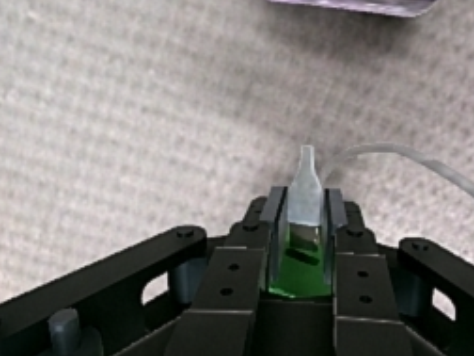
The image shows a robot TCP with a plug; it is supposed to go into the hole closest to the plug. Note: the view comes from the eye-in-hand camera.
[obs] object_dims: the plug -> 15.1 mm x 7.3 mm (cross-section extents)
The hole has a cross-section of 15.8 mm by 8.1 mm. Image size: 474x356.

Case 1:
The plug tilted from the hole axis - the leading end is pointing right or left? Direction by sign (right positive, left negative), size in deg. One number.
+14

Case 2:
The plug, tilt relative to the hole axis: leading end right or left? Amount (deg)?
right, 14°

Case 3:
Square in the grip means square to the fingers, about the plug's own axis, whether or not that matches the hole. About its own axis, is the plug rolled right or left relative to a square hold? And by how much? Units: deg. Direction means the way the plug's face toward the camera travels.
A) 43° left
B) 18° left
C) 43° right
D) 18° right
B
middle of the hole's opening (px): [301, 256]
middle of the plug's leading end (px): [304, 248]
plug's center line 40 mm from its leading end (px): [307, 156]
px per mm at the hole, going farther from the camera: 1.1
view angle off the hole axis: 64°
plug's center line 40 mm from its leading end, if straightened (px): [330, 160]
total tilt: 14°
